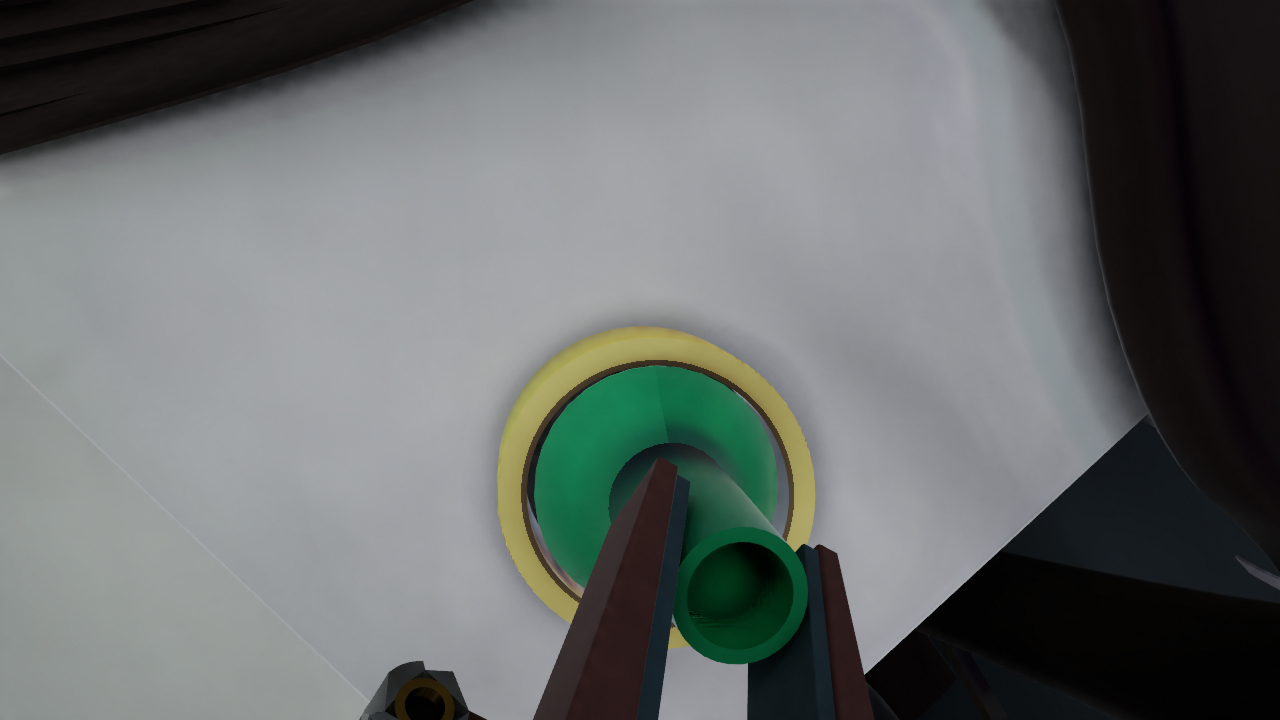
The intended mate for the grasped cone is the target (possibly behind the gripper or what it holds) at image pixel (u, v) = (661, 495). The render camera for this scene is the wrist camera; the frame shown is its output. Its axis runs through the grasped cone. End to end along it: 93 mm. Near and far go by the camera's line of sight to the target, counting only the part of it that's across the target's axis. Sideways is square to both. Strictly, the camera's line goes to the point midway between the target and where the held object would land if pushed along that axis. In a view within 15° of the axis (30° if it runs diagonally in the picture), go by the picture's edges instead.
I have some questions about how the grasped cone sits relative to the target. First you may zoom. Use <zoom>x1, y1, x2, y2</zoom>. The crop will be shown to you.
<zoom>390, 210, 900, 720</zoom>
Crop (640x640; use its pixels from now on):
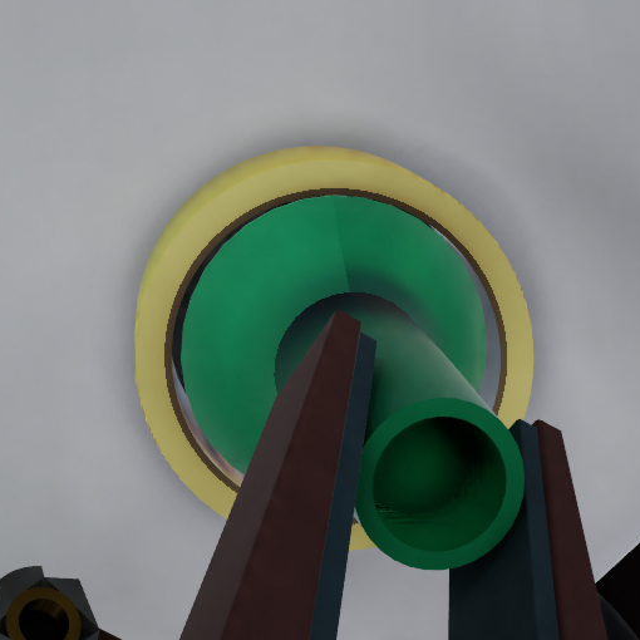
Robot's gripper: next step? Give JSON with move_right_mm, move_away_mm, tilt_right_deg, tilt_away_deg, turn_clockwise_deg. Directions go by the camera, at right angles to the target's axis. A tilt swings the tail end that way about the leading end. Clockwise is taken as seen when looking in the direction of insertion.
{"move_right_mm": 0.1, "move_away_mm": 4.6, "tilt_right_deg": -2, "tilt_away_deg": 2, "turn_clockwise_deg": 0}
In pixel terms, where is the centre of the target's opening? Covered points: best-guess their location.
(341, 357)
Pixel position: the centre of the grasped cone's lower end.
(335, 347)
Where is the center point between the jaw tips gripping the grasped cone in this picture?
(415, 427)
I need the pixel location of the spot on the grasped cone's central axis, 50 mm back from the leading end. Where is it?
(375, 407)
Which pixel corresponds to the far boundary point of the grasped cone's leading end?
(404, 477)
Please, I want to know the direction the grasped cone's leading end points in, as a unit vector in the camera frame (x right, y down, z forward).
[-0.12, -0.04, 0.99]
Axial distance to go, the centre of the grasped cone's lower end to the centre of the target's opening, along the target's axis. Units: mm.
5.7 mm
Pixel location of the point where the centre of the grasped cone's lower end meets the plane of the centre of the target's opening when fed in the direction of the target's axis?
(331, 341)
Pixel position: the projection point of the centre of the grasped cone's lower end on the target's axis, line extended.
(344, 364)
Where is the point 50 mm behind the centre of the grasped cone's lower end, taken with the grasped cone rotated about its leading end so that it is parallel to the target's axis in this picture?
(373, 419)
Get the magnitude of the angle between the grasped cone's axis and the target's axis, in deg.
3°
